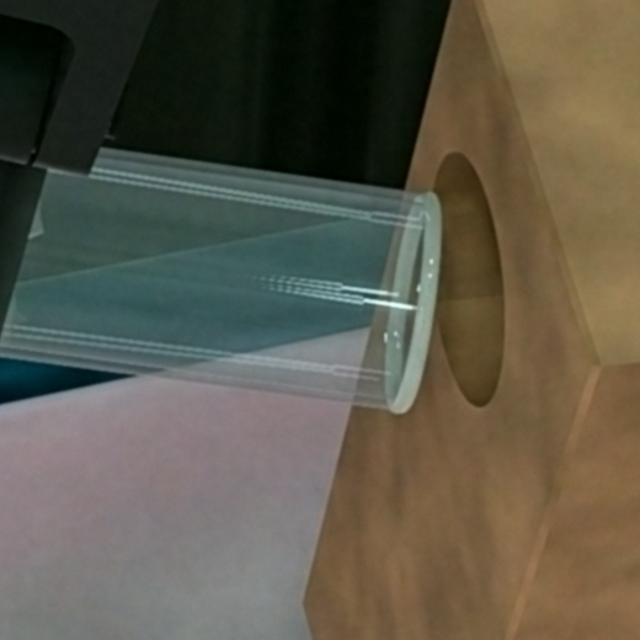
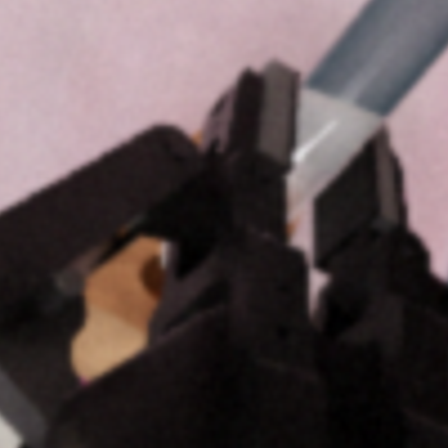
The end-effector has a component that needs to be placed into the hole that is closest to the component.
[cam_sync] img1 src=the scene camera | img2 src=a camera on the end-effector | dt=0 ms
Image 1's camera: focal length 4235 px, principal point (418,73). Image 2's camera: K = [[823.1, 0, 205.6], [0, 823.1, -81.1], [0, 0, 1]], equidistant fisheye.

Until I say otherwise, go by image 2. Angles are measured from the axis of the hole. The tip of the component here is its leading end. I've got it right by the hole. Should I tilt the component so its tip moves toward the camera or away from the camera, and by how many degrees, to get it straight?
Tip toward the camera, 4°
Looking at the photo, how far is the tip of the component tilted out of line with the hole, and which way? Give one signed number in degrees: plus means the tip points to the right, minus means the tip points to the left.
-15°
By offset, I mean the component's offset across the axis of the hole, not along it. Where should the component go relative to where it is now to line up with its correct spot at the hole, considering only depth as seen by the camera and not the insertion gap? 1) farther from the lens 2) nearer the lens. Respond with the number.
2
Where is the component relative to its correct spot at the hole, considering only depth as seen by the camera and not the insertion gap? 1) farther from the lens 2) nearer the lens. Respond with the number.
1
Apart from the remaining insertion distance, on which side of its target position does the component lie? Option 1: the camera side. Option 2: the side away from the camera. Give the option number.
2
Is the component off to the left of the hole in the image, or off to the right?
It's off to the right.
